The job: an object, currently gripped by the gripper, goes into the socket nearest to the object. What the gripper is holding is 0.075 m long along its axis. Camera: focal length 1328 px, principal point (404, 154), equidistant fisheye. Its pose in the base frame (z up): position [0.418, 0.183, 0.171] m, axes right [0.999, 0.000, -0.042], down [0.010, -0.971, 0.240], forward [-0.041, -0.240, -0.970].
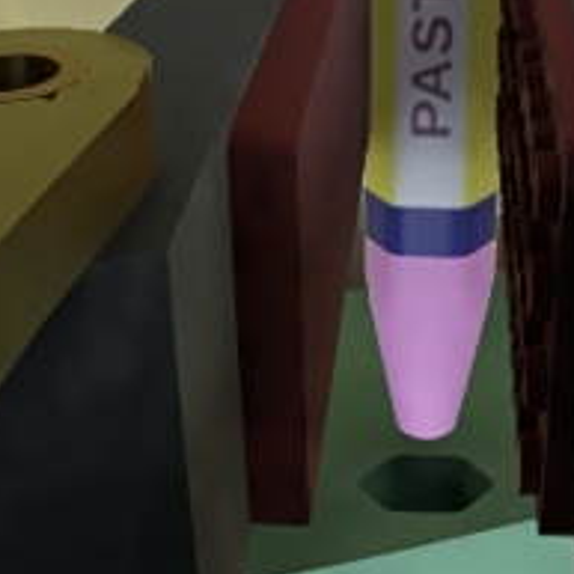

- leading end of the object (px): (426, 429)
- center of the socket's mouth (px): (426, 483)
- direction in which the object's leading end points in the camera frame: [-0.01, 0.95, 0.31]
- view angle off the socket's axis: 62°
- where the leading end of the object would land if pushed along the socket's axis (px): (425, 467)
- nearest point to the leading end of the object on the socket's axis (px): (426, 443)
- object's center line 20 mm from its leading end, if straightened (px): (427, 222)
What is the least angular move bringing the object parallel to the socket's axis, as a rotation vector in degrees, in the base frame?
[-4, 0, 1]
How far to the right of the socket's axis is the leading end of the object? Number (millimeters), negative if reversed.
0
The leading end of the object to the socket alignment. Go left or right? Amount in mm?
0 mm
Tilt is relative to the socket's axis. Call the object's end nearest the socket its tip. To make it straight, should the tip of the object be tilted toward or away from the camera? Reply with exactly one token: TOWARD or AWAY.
TOWARD
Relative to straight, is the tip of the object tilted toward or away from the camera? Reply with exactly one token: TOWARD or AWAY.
AWAY
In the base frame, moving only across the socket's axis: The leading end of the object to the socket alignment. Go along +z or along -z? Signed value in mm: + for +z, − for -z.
3
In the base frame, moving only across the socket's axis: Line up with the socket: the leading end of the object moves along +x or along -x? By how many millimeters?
0 mm
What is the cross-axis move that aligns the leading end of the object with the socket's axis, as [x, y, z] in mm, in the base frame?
[0.1, 0.0, 3.1]
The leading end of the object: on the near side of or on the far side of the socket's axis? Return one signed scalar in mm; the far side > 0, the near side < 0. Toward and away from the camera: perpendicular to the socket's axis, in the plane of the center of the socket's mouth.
3
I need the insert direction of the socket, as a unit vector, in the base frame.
[0.00, -1.00, 0.00]
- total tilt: 4°
